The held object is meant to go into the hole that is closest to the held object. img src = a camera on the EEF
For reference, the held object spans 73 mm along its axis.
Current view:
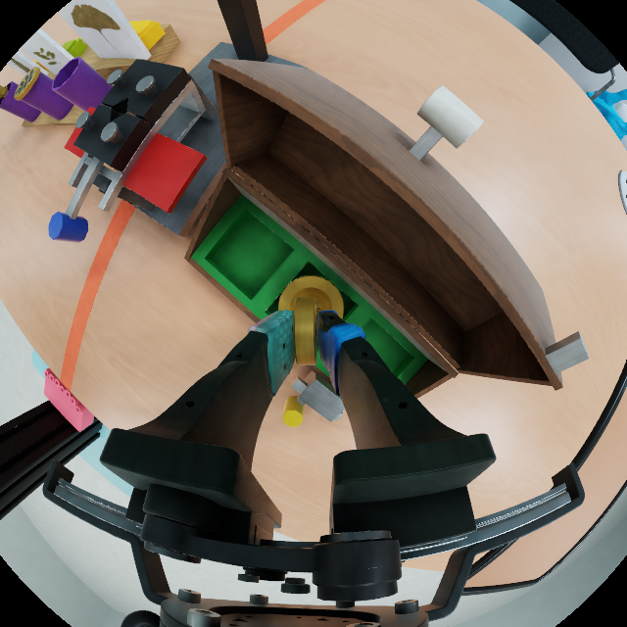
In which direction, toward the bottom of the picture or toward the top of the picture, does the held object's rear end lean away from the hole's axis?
down
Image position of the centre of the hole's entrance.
(311, 308)
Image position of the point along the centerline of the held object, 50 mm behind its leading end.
(307, 325)
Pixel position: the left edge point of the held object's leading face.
(279, 306)
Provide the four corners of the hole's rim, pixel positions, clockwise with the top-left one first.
(308, 259), (359, 305), (314, 355), (263, 311)
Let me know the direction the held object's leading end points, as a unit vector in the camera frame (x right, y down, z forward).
[0.03, -0.19, 0.98]
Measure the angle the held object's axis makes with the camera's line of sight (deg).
10°
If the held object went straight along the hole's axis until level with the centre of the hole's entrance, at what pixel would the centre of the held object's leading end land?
(311, 306)
